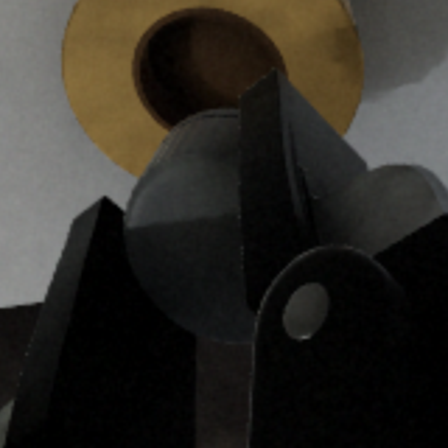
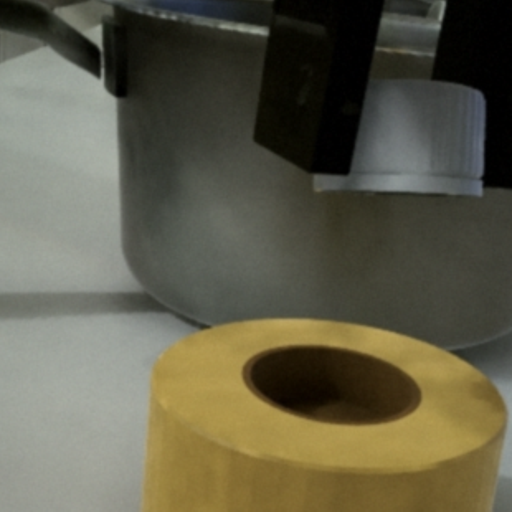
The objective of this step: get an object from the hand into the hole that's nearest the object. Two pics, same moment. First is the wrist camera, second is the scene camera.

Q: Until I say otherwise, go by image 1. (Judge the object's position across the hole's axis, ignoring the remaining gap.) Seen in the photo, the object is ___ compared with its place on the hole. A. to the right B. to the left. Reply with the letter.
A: A
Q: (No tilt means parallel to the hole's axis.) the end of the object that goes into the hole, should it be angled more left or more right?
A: left
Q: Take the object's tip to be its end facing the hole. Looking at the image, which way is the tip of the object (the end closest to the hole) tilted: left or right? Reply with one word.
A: right
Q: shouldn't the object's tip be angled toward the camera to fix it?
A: yes
